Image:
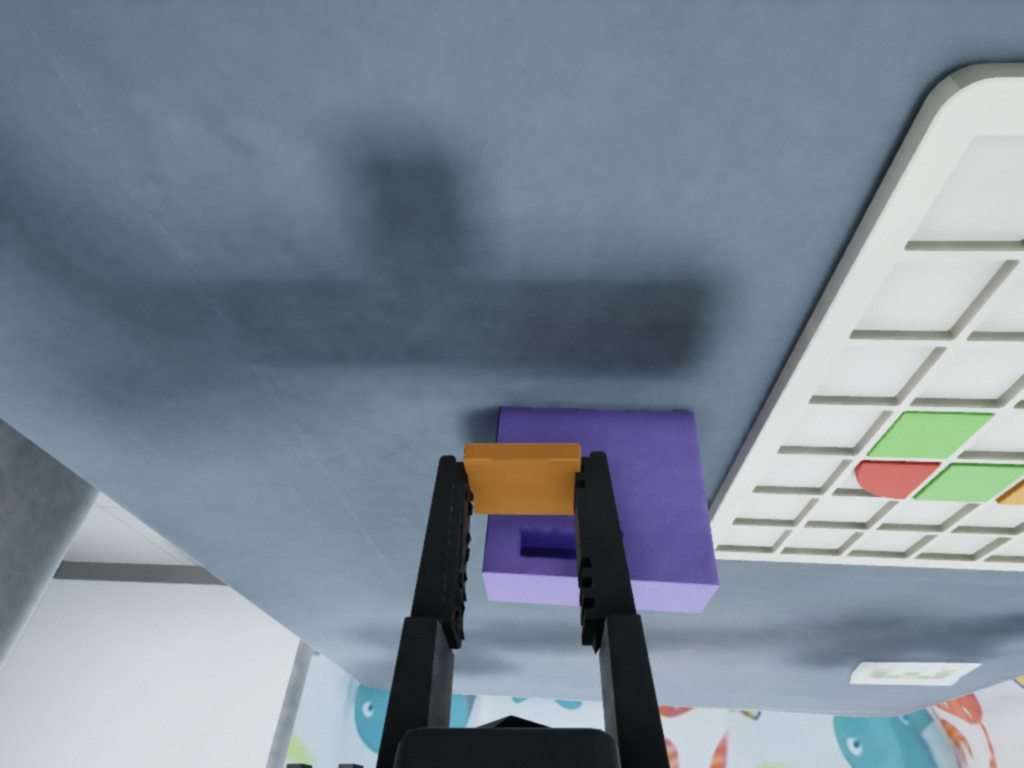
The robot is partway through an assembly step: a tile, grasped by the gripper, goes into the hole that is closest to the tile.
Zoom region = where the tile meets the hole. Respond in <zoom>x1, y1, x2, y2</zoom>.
<zoom>380, 310, 720, 650</zoom>
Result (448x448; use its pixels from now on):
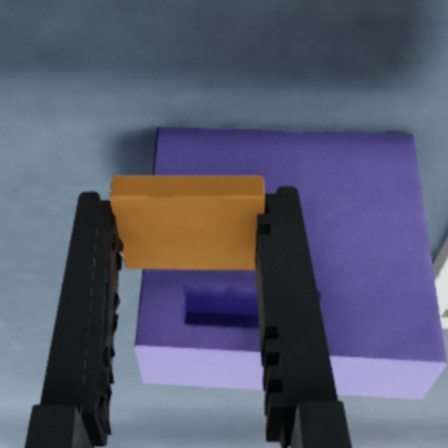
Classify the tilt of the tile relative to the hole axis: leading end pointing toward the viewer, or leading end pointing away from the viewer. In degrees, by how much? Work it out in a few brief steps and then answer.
Leading end at (192, 259)
20 mm back along its center line: (188, 205)
If it were straight, that would be at (189, 208)
The difference has a component of 3.5 px away from the viewer
At about 5.02 px/mm, that's 3.5 / 5.02 = 0.7 mm
Its tail end leans asin(0.7 / 20) = 2° that way, so its leading end points toward the viewer
Final answer: Toward, 2 degrees
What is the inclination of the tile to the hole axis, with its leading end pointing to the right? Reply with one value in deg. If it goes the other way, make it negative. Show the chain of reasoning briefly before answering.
Leading end at (192, 259)
20 mm back along its center line: (188, 205)
If it were straight, that would be at (189, 208)
The difference has a component of 1.4 px to the left
At about 5.7 px/mm, that's 1.4 / 5.7 = 0.2 mm
Its tail end leans asin(0.2 / 20) = 1° that way, so its leading end points to the right
Final answer: 1
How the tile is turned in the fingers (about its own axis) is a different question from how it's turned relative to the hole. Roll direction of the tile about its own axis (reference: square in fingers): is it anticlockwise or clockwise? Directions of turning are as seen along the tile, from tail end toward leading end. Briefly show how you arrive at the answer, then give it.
Across its leading end, its midline runs from (126, 259) to (260, 260)
Square in the fingers, that would run from (126, 260) to (259, 258)
So it's rolled about 2° clockwise
Final answer: Clockwise
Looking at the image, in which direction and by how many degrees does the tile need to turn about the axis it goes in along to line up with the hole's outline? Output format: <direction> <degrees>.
clockwise 2
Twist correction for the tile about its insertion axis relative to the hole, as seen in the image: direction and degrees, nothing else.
clockwise 2°
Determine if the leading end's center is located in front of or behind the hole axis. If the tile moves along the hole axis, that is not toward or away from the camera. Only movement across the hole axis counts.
In front
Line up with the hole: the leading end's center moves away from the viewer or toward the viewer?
Away
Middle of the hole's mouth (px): (251, 307)
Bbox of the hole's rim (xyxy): [180, 284, 322, 331]
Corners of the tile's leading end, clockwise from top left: (127, 249), (259, 249), (260, 270), (125, 269)
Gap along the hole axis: 26.2 mm
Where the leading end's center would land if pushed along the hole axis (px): (195, 312)
